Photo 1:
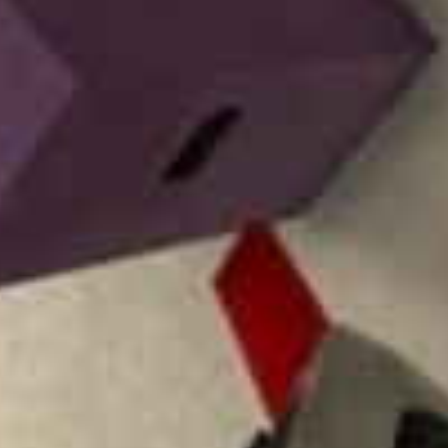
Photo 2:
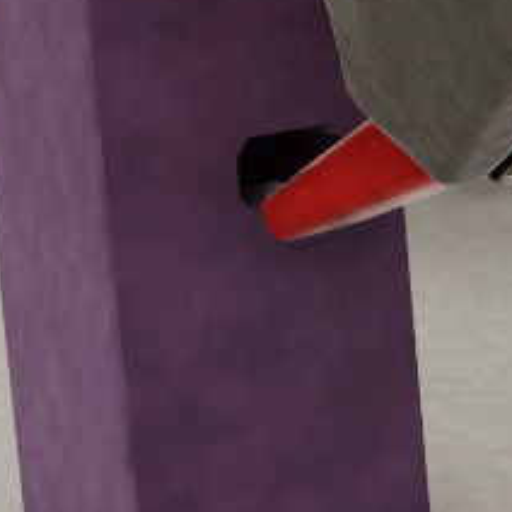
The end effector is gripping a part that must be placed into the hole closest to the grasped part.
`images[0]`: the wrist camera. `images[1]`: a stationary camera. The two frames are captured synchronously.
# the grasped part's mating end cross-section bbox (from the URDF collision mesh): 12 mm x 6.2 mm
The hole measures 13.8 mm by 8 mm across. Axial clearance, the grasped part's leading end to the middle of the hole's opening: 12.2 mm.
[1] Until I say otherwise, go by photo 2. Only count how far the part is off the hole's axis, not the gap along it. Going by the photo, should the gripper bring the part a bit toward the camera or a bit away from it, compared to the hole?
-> A bit away from the camera, 6.1 mm.
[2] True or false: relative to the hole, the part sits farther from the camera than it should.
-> False
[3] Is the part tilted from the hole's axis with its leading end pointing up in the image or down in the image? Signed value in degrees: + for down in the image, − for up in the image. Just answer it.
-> 25.9
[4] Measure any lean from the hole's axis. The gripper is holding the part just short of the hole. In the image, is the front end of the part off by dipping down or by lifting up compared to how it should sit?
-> down
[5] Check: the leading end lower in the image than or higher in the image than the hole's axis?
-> lower
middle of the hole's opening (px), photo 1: [201, 145]
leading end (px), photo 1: [238, 250]
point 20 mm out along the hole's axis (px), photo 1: [299, 259]
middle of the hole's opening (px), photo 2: [294, 167]
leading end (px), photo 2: [306, 212]
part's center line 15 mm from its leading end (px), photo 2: [402, 160]
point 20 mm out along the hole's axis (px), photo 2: [418, 193]
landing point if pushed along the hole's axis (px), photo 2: [237, 194]
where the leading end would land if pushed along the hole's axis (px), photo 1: [180, 182]
